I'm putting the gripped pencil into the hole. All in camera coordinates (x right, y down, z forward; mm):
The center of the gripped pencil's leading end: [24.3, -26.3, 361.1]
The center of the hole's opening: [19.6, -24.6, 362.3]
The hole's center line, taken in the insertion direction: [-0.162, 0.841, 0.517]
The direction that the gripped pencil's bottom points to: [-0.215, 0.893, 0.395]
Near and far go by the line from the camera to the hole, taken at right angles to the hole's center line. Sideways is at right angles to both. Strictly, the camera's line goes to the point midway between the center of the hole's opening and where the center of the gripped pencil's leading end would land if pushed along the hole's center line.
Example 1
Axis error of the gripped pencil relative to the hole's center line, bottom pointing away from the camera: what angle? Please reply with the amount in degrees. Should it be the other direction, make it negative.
-8
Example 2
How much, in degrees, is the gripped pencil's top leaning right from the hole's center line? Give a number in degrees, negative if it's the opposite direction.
+2
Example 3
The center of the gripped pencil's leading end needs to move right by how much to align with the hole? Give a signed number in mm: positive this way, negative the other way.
-4
